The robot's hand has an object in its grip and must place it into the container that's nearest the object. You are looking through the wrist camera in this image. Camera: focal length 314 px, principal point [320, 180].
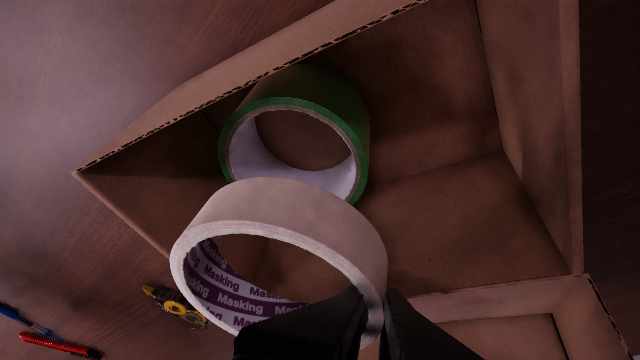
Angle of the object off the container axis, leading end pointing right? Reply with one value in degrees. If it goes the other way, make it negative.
5

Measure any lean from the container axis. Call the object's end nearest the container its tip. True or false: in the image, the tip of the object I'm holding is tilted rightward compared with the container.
True

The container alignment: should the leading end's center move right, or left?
Right

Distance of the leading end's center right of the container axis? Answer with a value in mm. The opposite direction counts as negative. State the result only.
-10

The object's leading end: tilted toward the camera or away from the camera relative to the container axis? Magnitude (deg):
Away, 1°

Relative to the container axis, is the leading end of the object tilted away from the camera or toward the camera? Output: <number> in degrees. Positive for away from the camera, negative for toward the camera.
1

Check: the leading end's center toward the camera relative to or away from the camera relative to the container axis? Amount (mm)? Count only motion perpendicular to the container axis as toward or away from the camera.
Away, 22 mm
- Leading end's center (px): [290, 254]
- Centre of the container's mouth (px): [320, 221]
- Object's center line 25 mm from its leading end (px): [272, 301]
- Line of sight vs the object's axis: 53°
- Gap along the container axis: 4 mm
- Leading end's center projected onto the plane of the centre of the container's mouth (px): [292, 246]
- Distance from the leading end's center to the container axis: 24 mm
